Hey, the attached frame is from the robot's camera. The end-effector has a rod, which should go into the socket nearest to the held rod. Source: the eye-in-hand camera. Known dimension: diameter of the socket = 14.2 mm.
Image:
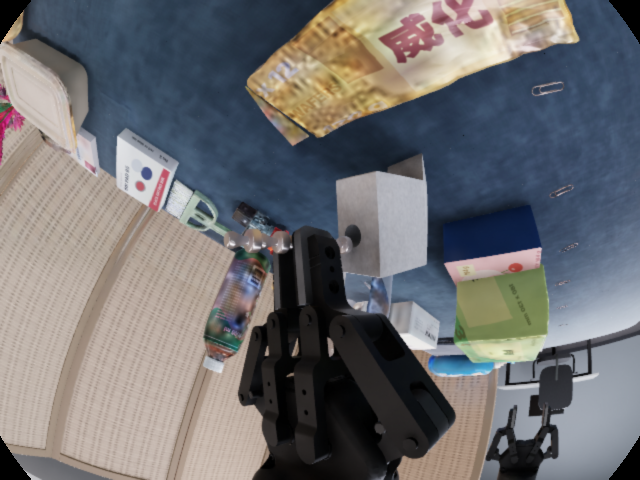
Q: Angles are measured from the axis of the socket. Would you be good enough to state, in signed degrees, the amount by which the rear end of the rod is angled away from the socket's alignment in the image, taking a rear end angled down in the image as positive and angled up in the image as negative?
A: -6.1°
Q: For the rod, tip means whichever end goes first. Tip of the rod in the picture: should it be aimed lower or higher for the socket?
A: higher
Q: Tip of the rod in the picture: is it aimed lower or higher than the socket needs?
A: lower
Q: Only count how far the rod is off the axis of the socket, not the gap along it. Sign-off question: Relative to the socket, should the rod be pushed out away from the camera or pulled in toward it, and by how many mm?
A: In toward the camera, 3.8 mm
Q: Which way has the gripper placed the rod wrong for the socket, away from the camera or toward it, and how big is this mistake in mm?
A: Away from the camera, 3.8 mm.
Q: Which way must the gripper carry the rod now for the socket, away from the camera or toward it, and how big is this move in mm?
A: Toward the camera, 3.8 mm.
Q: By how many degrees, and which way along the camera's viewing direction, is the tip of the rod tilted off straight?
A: 7.2° away from the camera
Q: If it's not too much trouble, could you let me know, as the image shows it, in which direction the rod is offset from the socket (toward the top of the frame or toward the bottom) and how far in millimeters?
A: Toward the bottom of the frame, 5.3 mm
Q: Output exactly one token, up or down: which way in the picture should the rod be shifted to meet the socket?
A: up
